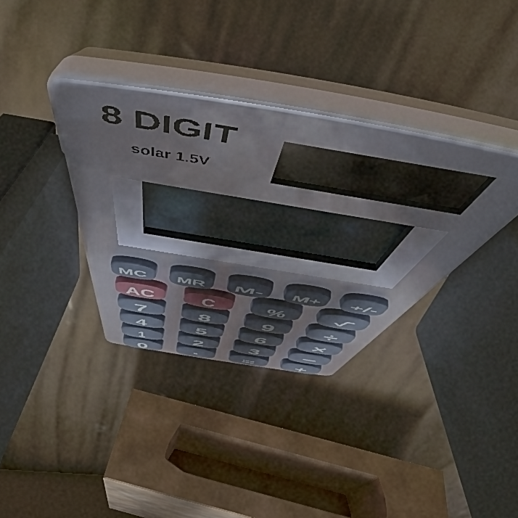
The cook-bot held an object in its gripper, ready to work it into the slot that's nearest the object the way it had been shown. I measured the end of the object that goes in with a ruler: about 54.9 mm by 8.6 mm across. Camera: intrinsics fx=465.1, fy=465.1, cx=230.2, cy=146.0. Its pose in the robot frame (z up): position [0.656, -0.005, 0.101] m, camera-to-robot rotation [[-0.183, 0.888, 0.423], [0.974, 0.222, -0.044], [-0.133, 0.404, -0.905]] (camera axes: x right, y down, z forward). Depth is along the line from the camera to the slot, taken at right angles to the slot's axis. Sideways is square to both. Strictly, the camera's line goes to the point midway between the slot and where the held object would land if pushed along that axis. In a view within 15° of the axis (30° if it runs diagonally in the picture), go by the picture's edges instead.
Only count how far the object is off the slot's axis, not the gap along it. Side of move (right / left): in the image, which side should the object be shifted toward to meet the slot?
Right
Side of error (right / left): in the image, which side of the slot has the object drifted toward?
Left
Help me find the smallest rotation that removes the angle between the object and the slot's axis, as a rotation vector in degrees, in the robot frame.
[0, -6, 0]
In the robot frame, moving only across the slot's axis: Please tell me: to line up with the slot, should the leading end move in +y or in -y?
+y
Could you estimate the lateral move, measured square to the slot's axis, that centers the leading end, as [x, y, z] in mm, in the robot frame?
[5.8, 21.4, 15.9]
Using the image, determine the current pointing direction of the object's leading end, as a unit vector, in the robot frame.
[0.91, -0.02, -0.42]
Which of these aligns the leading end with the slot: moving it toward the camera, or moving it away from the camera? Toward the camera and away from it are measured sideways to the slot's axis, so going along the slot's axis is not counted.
Toward
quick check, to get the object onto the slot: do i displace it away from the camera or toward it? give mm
toward the camera, 7.8 mm
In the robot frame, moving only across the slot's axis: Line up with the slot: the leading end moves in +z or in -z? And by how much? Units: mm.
15.9 mm +z
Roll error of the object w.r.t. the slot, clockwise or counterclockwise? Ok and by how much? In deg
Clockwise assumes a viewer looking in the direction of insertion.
5.7° counterclockwise
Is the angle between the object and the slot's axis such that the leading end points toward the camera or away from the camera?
Away
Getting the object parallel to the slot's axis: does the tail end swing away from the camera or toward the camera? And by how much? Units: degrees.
5.2° away
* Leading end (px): [220, 348]
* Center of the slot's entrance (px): [276, 472]
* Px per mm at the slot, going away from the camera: 4.3
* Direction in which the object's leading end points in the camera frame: [-0.13, 0.63, 0.76]
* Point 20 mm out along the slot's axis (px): [295, 452]
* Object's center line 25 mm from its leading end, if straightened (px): [235, 299]
